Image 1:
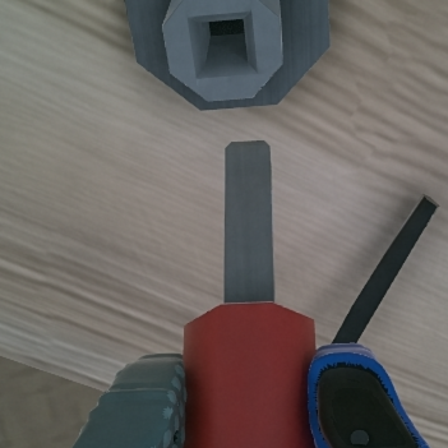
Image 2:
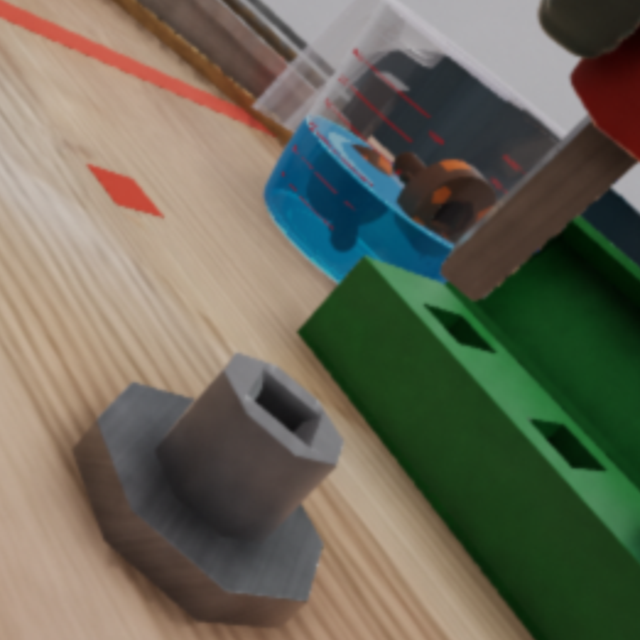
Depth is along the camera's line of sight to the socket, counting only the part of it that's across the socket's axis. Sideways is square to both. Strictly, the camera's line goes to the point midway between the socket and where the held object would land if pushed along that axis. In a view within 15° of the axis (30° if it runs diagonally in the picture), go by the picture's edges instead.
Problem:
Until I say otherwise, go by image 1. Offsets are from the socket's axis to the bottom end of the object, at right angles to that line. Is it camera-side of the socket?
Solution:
No.

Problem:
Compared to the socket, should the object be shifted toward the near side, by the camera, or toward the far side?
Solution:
Toward the near side, 4.4 mm.

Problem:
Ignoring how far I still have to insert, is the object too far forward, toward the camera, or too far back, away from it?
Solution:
It's too far back.

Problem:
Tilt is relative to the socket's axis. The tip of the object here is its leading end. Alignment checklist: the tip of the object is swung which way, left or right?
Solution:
left

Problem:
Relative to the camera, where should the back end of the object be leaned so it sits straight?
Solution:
Toward the camera

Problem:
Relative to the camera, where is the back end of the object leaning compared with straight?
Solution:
Away from the camera

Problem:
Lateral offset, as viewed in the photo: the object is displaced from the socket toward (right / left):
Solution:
Right

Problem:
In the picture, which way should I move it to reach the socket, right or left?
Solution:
left

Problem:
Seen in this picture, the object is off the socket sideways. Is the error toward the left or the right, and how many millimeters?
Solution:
Toward the right, 6.8 mm
